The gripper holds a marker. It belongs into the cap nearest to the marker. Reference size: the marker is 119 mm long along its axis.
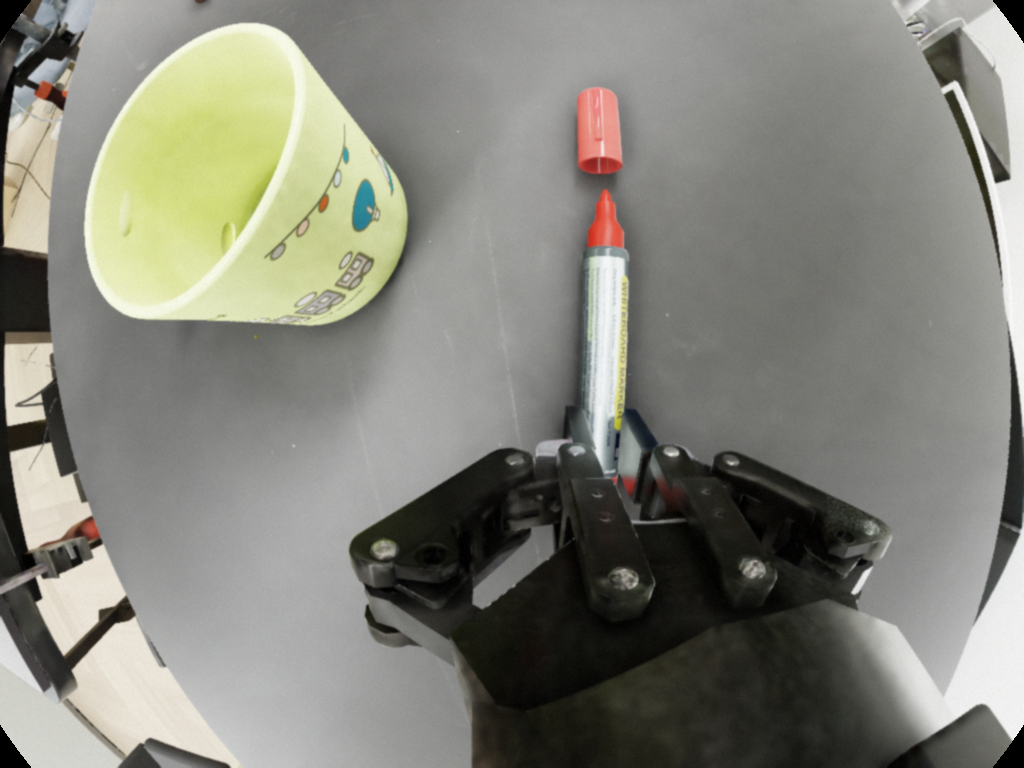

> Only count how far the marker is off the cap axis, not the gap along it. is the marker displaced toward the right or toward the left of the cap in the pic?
toward the right
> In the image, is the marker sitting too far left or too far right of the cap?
Right
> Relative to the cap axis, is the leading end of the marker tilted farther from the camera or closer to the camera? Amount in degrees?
1 degree farther
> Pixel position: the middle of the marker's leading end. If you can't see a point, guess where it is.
(605, 189)
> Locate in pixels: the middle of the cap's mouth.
(600, 165)
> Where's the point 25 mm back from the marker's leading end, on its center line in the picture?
(605, 247)
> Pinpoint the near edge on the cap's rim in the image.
(599, 158)
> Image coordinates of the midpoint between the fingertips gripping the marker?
(597, 430)
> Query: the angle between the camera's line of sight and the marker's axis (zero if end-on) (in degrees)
68
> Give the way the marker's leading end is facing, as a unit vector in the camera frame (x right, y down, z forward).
[0.03, -1.00, -0.07]
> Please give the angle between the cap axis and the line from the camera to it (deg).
66
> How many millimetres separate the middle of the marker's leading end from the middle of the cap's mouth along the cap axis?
9.7 mm
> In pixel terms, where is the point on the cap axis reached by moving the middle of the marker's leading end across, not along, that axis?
(600, 187)
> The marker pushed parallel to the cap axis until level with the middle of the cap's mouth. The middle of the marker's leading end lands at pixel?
(604, 168)
